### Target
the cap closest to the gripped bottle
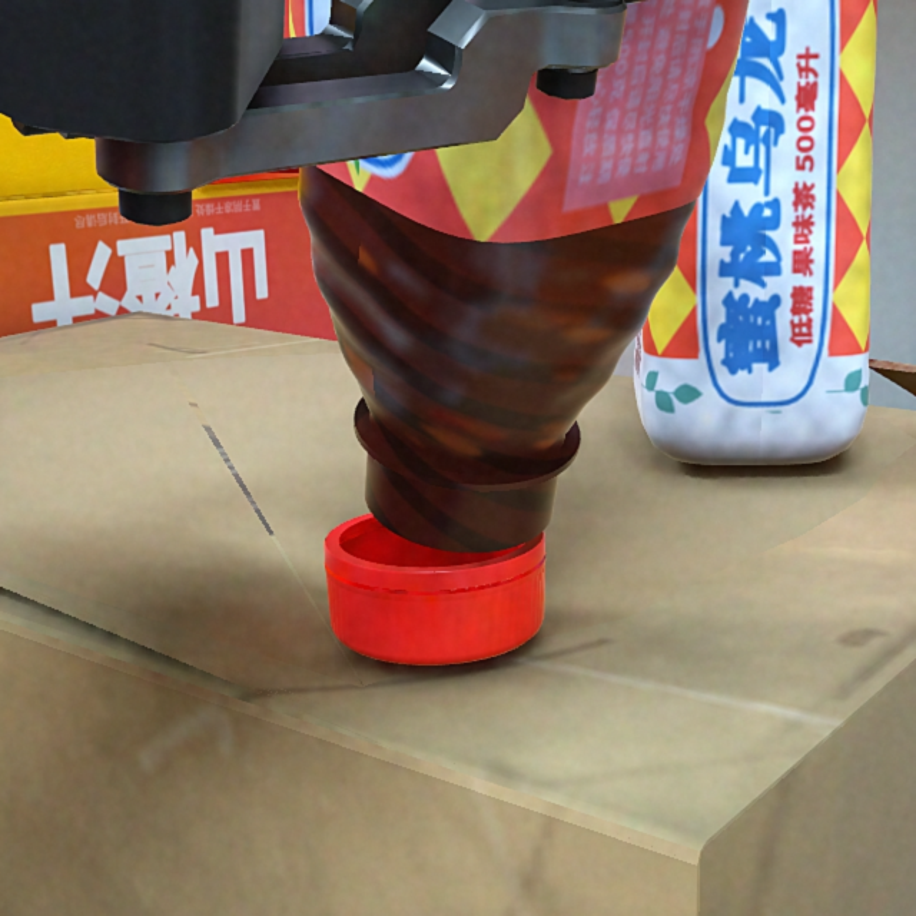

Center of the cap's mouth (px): (434, 536)
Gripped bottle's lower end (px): (459, 497)
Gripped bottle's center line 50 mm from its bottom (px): (488, 236)
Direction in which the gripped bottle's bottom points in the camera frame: [-0.09, 0.85, 0.52]
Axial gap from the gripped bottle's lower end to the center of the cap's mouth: 7 mm
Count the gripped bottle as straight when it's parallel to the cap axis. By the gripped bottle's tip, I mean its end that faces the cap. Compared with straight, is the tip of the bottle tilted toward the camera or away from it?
The tip is tilted 17° away from the camera.
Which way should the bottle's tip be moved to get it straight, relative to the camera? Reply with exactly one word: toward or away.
toward
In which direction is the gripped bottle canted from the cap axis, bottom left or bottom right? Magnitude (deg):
Left, 7 deg
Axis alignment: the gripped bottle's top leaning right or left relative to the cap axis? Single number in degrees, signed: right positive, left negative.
+7
